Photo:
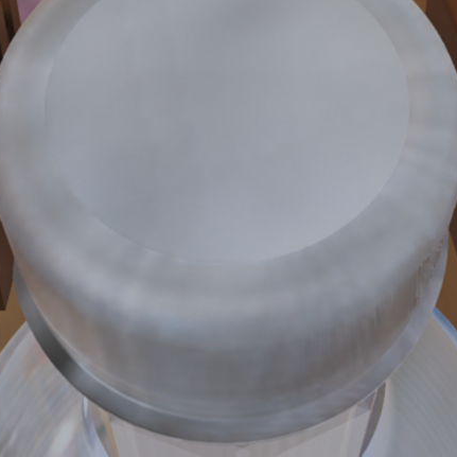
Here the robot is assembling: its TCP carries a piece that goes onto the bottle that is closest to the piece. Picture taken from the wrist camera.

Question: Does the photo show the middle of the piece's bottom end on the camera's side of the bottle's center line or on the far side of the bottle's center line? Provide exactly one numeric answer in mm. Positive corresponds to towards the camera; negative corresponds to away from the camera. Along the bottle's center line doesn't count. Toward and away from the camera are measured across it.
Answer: -2.8

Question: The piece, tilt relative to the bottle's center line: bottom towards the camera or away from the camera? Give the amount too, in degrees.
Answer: Away, 7 degrees

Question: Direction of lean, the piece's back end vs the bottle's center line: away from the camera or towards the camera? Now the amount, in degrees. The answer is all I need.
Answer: Towards, 7 degrees

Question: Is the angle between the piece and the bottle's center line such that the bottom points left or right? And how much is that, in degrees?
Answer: 0 degrees

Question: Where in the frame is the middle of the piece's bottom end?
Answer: (230, 222)

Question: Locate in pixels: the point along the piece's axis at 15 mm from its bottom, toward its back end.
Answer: (228, 110)

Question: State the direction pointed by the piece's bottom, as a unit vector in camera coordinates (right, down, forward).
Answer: [-0.03, 0.58, 0.81]

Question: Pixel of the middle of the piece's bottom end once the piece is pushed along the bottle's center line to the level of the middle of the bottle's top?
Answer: (231, 264)
